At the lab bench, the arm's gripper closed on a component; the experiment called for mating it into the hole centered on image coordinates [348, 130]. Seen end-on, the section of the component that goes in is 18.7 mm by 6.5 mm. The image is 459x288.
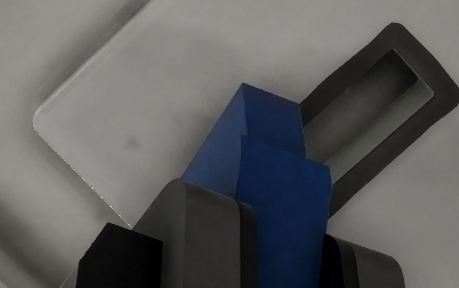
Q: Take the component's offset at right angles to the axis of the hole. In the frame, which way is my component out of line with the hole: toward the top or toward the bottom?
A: bottom
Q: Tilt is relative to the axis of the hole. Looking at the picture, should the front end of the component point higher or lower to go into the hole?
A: lower
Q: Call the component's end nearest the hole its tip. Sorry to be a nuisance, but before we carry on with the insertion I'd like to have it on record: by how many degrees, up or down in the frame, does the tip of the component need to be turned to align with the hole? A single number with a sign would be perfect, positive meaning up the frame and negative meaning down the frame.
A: -29.0°
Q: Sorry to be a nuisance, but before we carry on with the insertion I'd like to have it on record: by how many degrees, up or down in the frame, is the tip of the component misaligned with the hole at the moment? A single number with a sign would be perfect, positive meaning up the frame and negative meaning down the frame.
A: +29.0°
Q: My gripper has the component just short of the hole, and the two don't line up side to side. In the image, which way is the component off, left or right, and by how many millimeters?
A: Left, 13.2 mm
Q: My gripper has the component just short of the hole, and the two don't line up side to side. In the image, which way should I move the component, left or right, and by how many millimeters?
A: Right, 13.2 mm
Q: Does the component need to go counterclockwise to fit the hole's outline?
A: No
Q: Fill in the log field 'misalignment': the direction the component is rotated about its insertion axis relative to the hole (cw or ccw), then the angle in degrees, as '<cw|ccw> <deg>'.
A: ccw 21.4
